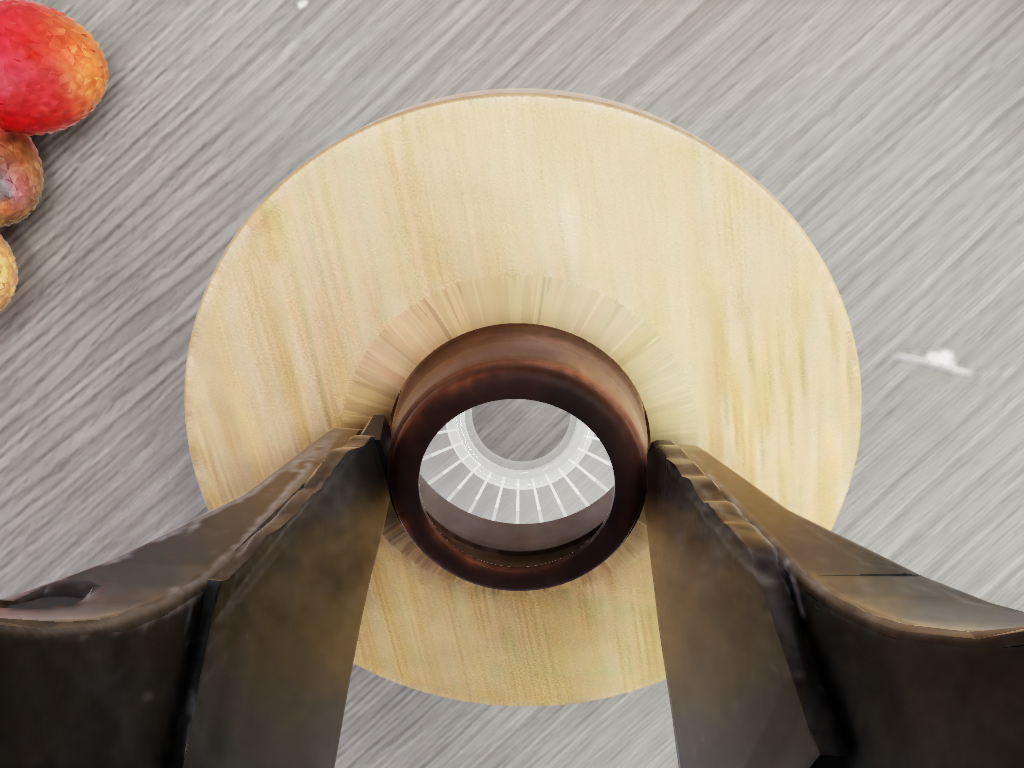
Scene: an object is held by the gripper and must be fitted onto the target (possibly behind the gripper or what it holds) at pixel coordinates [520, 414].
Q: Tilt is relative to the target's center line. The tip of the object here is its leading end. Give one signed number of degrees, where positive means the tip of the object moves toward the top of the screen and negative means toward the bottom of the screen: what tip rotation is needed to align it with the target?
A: -22.4
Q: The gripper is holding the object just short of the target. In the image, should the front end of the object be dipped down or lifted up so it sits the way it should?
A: down
